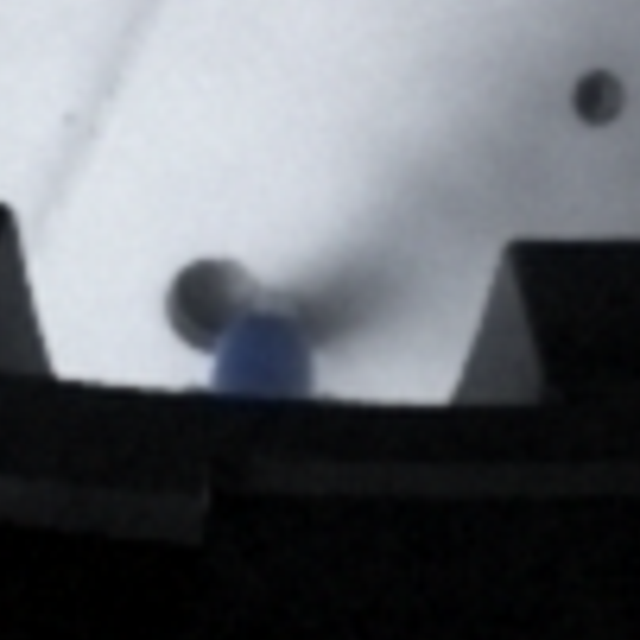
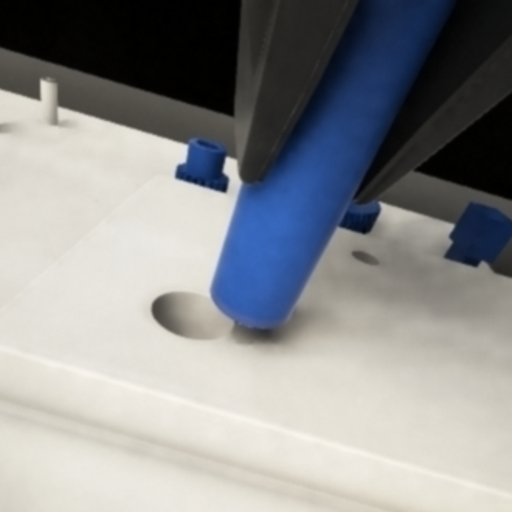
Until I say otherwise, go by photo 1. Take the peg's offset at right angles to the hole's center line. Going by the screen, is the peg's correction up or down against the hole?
The correction is up on the screen.
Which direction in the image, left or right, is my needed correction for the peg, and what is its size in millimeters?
Left, 8 mm
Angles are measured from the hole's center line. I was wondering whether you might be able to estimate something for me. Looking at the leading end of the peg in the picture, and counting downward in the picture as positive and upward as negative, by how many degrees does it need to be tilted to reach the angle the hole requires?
+8°
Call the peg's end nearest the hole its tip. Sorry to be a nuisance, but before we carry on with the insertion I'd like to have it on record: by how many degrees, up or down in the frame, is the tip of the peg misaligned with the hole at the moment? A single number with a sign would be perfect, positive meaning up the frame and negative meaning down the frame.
+8°
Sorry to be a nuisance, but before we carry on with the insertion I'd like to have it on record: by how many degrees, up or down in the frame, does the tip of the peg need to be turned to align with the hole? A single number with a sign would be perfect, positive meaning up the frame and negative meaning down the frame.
-8°
